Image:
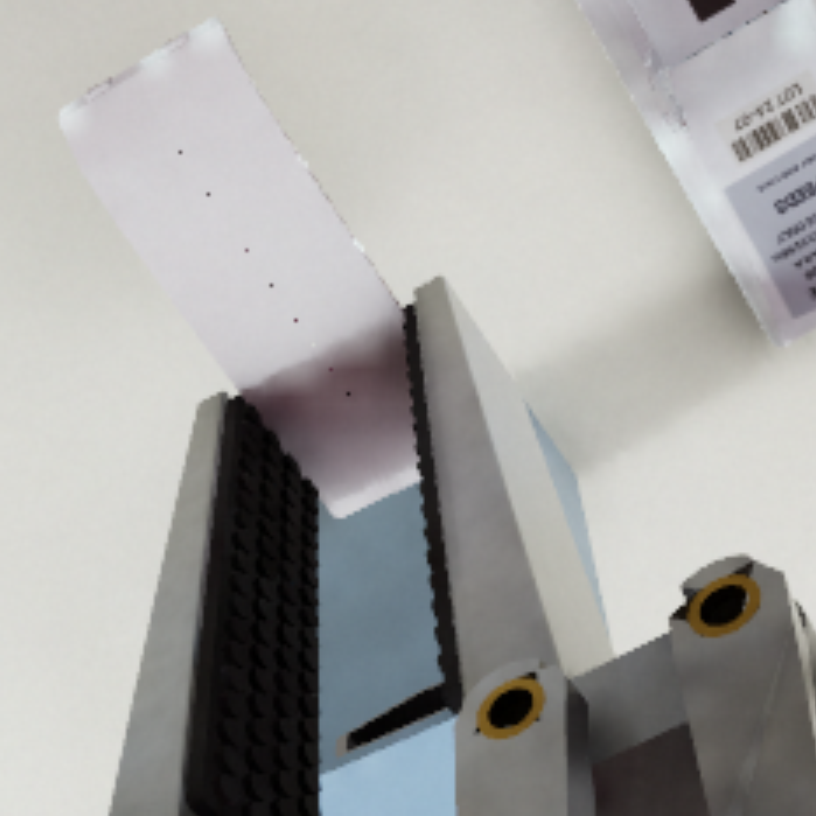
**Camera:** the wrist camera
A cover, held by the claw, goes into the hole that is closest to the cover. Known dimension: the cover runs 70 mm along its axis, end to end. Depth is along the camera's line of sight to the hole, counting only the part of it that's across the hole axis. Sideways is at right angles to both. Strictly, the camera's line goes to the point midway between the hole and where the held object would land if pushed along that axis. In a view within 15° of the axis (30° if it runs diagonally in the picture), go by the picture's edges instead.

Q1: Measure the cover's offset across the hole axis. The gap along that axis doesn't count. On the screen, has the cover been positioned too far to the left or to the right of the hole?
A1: It has been positioned too far to the right.

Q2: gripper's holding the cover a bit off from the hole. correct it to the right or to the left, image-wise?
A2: to the left

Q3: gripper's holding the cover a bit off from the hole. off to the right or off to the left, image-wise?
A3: to the right

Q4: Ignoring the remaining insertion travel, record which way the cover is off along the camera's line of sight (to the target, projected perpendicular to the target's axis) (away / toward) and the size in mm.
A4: Away, 2.6 mm

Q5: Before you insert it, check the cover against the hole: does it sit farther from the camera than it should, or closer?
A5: Farther
